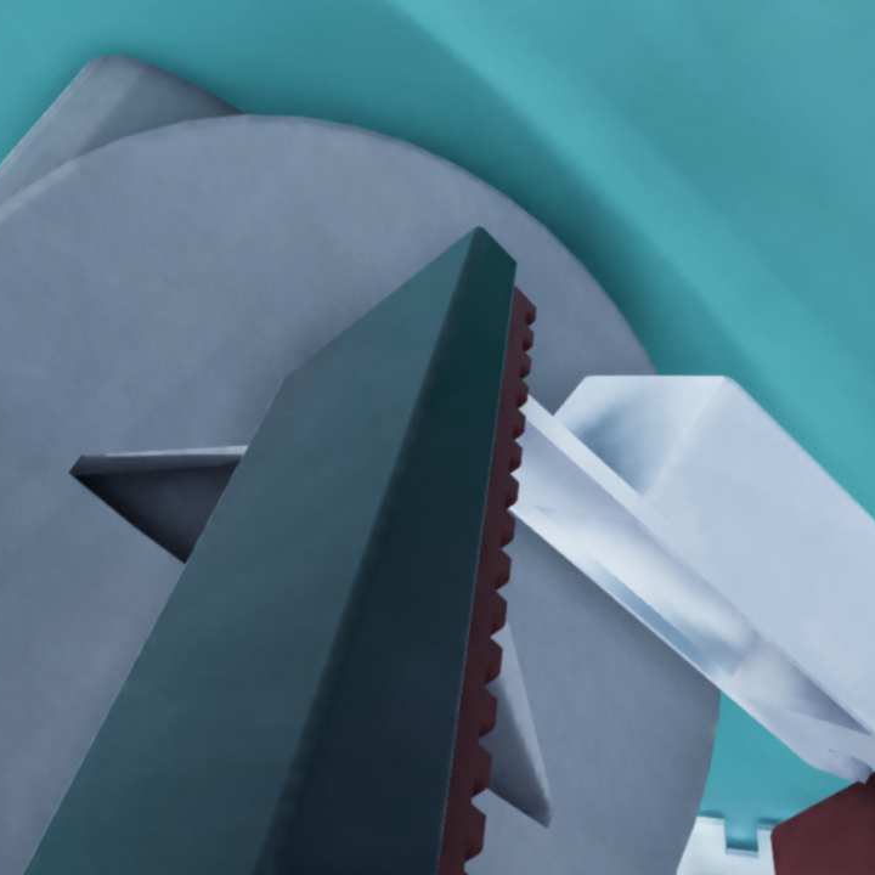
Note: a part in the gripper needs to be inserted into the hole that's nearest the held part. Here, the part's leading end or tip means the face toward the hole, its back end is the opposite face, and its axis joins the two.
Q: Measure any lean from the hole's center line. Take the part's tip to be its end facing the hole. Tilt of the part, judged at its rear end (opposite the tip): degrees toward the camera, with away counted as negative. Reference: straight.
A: 9°
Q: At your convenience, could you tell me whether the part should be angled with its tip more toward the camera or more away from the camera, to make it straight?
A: Toward
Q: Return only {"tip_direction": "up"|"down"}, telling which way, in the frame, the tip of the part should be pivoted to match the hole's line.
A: {"tip_direction": "down"}
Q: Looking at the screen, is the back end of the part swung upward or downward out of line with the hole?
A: downward
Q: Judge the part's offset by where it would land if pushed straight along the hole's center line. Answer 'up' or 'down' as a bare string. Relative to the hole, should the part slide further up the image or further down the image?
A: down
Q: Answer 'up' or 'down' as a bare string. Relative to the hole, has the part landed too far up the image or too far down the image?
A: up
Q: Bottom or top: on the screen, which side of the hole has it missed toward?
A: top
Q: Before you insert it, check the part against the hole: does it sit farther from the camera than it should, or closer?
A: Farther
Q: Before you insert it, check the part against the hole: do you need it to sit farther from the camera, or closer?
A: Closer
